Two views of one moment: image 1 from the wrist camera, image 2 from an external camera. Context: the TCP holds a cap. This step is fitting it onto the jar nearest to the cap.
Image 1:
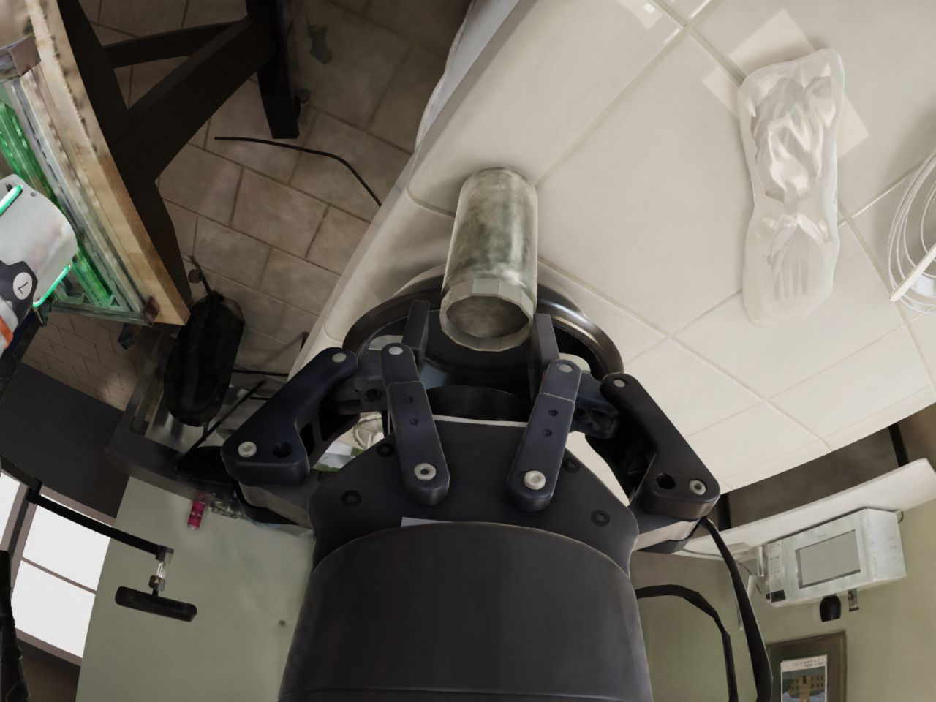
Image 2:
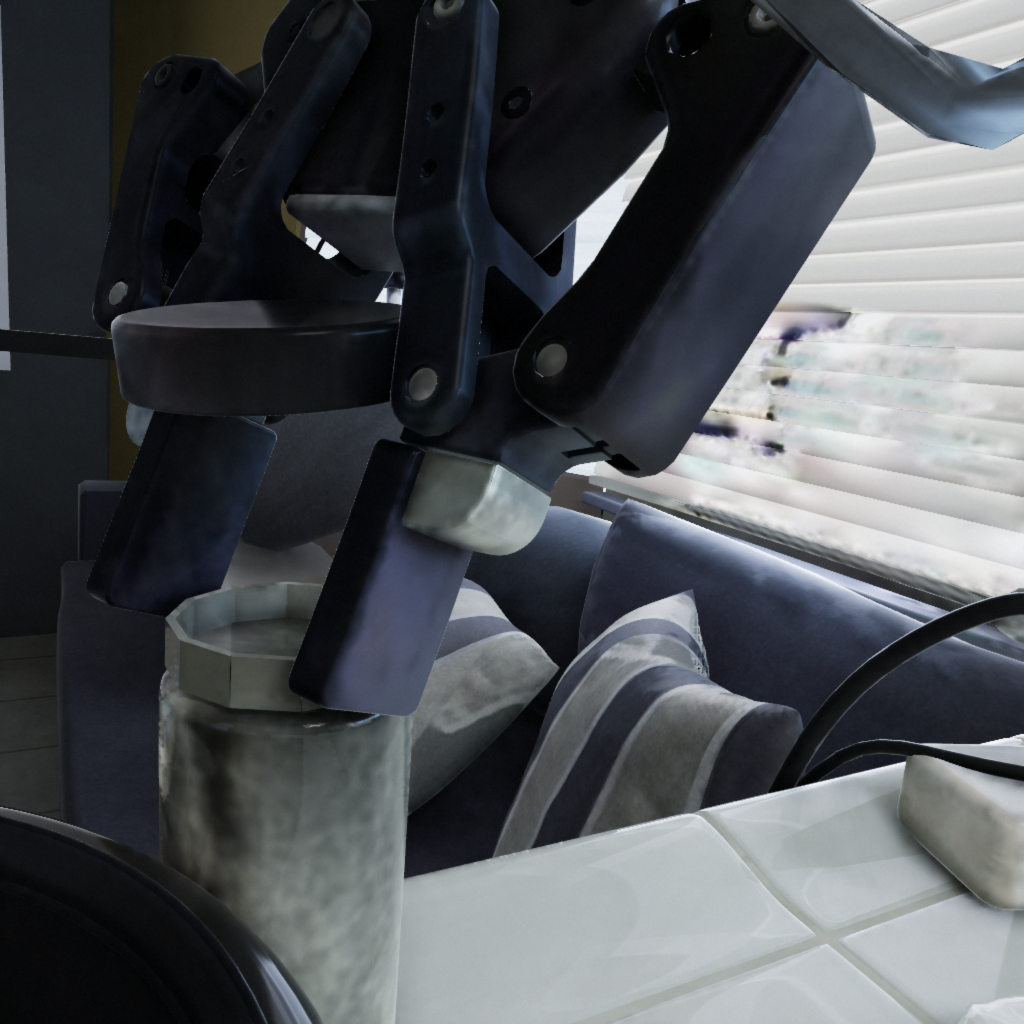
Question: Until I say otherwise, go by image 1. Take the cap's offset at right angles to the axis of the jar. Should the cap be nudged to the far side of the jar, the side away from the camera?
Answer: No
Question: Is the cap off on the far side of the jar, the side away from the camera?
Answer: Yes
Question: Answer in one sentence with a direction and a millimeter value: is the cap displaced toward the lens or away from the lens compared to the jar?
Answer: It is displaced 2.9 mm away from the lens.
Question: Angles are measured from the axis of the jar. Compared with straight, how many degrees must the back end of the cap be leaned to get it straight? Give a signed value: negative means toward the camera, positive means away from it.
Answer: -9°
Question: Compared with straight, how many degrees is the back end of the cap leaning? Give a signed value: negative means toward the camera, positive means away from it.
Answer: +9°
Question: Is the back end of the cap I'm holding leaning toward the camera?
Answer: No.
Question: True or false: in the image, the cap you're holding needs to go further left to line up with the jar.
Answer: False
